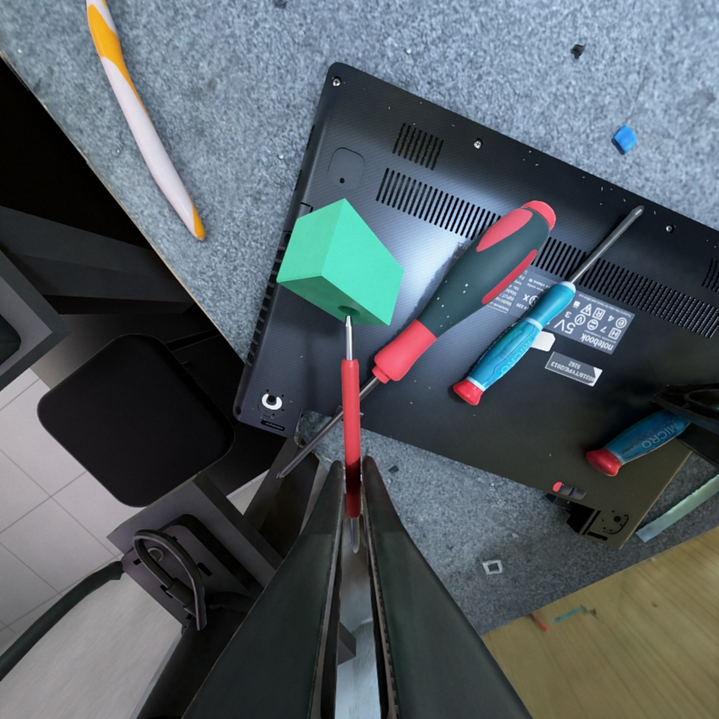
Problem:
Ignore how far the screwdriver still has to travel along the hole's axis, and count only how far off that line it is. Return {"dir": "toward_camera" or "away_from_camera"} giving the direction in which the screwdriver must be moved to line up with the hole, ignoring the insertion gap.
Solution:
{"dir": "toward_camera"}

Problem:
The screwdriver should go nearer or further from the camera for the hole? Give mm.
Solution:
Nearer, 3.5 mm.

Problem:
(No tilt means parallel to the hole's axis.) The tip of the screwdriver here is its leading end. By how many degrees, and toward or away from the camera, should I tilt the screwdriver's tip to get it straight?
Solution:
15.8 degrees, away from the camera.

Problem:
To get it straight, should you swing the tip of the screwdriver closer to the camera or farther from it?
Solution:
farther

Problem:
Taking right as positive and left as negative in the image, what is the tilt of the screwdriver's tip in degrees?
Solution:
-18.2°

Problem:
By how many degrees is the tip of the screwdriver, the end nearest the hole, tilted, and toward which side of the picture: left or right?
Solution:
18.2° to the left

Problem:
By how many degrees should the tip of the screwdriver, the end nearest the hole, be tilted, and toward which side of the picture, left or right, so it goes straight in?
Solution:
18.2° to the right
